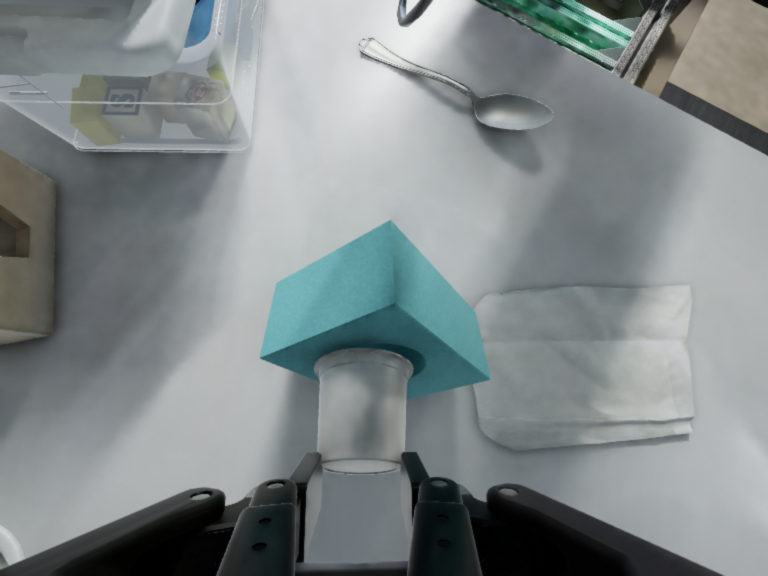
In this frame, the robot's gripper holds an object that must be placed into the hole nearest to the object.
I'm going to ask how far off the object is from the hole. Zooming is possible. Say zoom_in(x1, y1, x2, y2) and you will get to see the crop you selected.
zoom_in(230, 260, 490, 520)
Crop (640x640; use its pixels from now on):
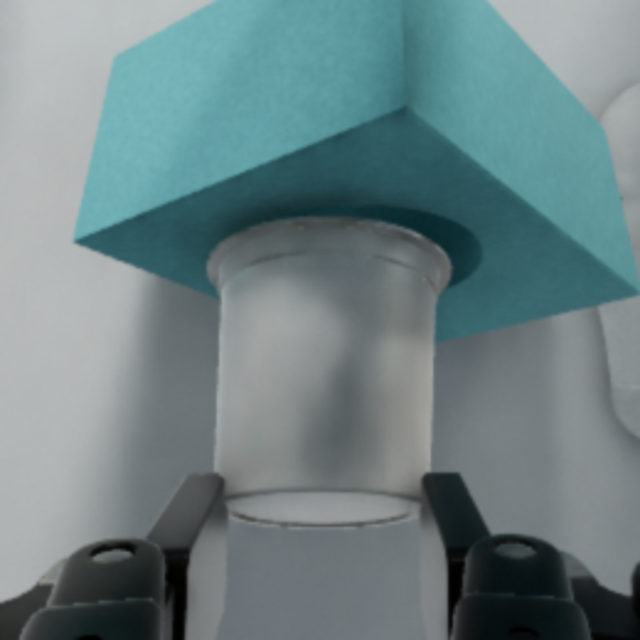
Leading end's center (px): (330, 272)
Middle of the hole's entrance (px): (358, 261)
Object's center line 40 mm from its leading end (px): (322, 486)
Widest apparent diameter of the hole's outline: 251 px
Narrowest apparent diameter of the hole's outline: 100 px
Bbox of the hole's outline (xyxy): [231, 204, 483, 304]
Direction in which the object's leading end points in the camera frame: [-0.01, -0.78, 0.62]
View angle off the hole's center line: 67 degrees
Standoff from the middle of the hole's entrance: 4.1 mm
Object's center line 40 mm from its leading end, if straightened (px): (326, 487)
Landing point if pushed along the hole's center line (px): (330, 254)

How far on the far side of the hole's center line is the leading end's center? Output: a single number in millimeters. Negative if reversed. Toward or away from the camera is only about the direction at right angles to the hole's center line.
-3.8

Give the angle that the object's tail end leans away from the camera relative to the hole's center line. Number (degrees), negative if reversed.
-2

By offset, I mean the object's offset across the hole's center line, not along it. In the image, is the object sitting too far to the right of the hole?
No

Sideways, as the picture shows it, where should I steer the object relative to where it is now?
Further right
